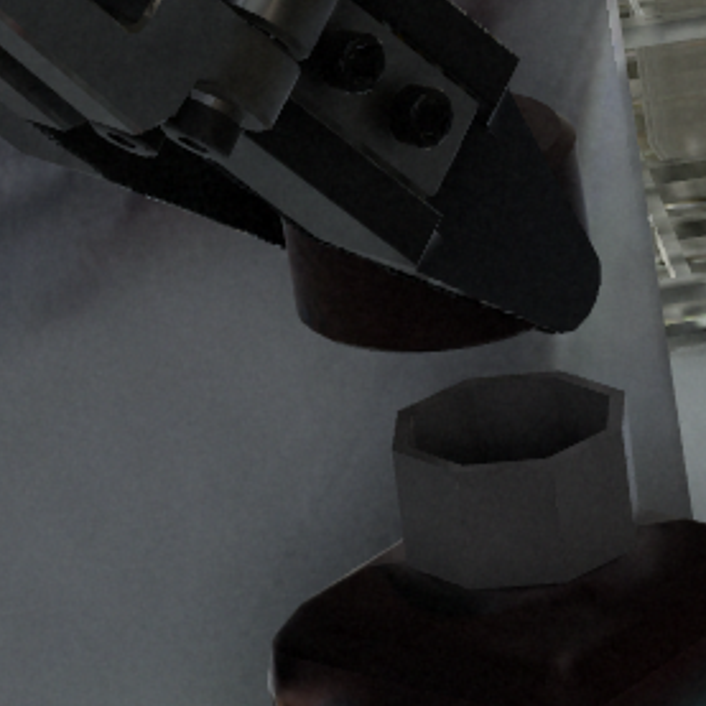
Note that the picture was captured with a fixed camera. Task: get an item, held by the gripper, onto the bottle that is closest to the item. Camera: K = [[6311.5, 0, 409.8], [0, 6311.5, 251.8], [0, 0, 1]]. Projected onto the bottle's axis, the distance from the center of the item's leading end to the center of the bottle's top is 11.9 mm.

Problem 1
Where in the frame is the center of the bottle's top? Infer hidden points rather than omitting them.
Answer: [510, 420]
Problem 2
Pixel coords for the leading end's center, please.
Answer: [446, 294]
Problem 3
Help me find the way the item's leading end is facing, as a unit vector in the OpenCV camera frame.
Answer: [0.12, 0.92, 0.38]
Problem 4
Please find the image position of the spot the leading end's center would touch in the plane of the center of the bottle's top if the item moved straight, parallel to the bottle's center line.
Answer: [461, 414]
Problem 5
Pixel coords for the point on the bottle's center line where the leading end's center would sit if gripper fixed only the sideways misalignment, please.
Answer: [495, 300]
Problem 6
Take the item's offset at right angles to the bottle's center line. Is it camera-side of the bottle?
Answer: No.
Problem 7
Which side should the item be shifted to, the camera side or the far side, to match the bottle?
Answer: The camera side, 2.8 mm.
